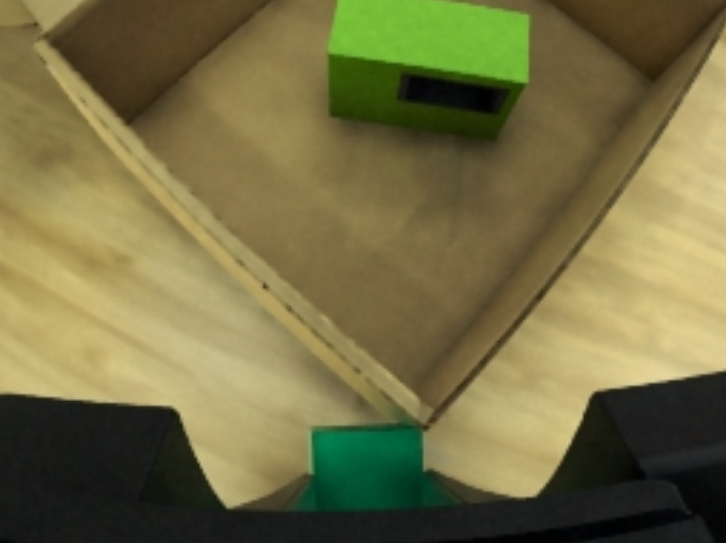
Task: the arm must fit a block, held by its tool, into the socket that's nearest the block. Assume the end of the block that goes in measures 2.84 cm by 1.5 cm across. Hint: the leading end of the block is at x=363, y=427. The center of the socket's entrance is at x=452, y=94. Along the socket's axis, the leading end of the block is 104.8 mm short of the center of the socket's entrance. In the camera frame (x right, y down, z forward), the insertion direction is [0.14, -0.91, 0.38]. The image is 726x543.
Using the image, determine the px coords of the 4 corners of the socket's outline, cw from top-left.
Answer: x=409, y=75, x=501, y=90, x=491, y=112, x=404, y=99

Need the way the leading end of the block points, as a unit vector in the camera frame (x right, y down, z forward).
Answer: [-0.03, -0.95, 0.32]

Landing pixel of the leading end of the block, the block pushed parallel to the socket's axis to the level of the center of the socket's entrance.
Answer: x=411, y=78

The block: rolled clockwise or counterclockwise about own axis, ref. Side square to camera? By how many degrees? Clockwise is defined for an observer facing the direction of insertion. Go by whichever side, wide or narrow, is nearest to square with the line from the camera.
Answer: 7.8 deg clockwise

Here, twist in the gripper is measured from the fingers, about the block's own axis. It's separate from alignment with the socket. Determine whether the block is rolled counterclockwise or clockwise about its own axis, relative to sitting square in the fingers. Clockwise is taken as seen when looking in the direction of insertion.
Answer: clockwise

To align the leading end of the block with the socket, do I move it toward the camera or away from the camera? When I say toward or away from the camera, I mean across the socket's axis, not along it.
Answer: away

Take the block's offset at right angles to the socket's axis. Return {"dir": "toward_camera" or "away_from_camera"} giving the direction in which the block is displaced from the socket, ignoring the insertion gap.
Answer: {"dir": "toward_camera"}

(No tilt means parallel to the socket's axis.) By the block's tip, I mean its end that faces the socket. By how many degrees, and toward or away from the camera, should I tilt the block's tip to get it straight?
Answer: 4.4 degrees, away from the camera.

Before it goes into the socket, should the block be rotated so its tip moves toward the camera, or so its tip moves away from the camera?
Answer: It should be rotated so its tip moves away from the camera.

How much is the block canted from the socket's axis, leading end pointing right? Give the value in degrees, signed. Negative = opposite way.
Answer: -9.4

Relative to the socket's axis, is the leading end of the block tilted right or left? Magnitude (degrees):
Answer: 9.4 deg left

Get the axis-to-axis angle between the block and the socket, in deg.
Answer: 10.4
